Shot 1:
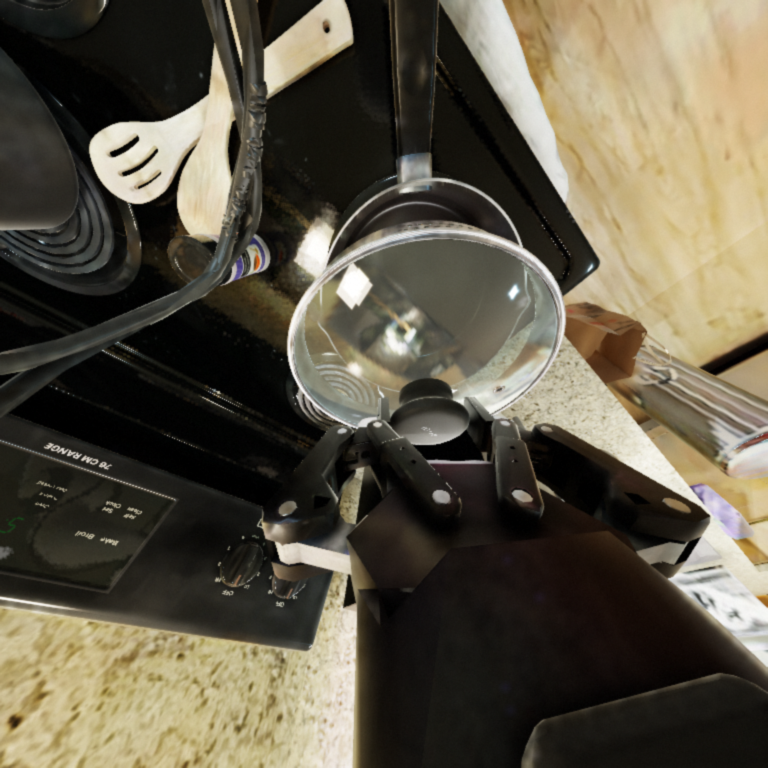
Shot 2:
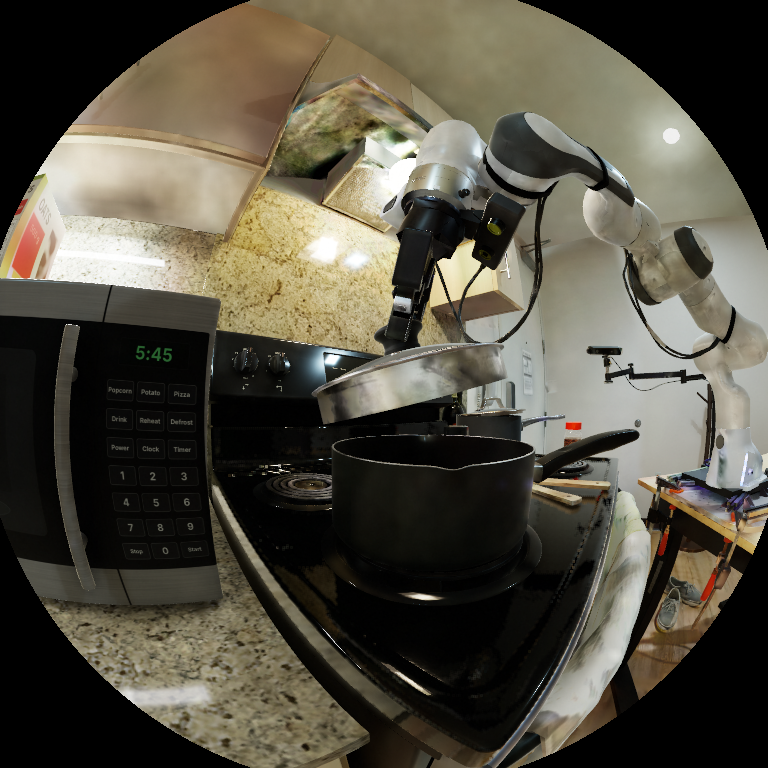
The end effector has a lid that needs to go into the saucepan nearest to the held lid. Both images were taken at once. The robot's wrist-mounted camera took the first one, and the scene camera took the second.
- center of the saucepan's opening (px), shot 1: [419, 311]
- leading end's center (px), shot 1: [415, 349]
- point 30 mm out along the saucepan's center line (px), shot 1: [423, 322]
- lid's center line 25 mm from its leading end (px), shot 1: [418, 369]
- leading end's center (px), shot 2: [416, 401]
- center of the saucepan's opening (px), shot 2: [434, 446]
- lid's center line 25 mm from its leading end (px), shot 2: [410, 378]
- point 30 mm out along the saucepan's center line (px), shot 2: [435, 417]
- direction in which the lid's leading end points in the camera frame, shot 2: [0.24, 0.97, -0.07]
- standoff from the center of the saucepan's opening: 46 mm
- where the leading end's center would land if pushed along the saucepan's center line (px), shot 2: [415, 445]
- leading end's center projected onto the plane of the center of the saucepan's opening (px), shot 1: [411, 330]
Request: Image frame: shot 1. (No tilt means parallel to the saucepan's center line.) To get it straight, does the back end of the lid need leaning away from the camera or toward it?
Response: Toward the camera
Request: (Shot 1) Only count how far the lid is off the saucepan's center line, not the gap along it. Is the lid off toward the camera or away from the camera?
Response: away from the camera
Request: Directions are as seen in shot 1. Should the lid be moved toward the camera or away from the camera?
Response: toward the camera
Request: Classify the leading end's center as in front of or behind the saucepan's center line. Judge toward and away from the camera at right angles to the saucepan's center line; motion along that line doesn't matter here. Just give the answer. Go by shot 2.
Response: behind
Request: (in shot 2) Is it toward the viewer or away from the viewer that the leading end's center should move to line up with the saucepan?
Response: toward
